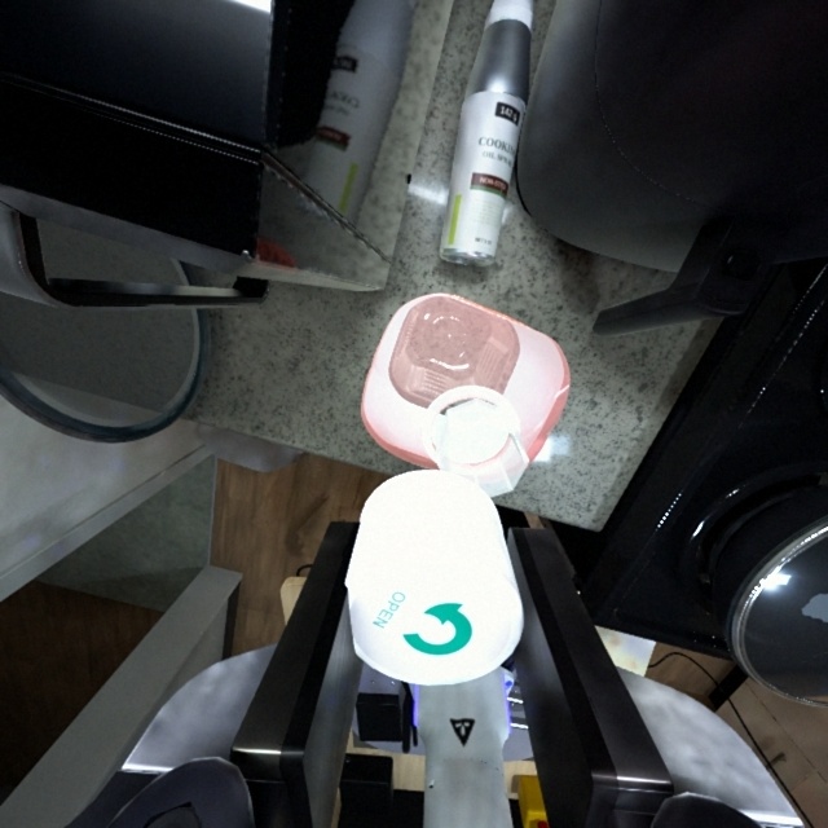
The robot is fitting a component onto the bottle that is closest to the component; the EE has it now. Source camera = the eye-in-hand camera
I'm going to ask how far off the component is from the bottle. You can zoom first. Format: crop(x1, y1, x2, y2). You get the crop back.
crop(300, 310, 640, 650)
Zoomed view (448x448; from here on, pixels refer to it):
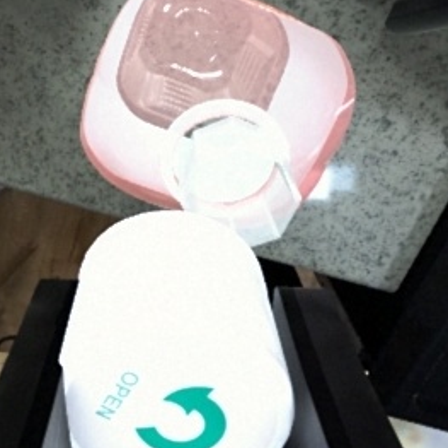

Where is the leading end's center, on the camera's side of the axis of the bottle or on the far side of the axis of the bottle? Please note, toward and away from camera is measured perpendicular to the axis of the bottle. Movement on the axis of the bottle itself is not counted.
Far side

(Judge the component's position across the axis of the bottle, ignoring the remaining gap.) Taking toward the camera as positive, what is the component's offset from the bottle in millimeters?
-4.7 mm

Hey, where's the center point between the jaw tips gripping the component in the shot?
(180, 329)

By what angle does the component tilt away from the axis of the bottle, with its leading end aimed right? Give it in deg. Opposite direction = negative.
0

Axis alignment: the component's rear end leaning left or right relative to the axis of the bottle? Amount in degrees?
0°

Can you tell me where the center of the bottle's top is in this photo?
(240, 199)

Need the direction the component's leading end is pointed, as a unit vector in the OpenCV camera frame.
[0.06, -0.33, 0.94]

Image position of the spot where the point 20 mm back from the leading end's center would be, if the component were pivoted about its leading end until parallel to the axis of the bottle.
(167, 394)

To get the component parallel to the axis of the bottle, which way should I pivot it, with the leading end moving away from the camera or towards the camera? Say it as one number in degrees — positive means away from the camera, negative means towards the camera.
0

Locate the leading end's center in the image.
(170, 289)

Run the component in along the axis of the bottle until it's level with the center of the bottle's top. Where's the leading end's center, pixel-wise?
(172, 225)

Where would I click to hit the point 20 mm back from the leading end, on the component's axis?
(168, 395)
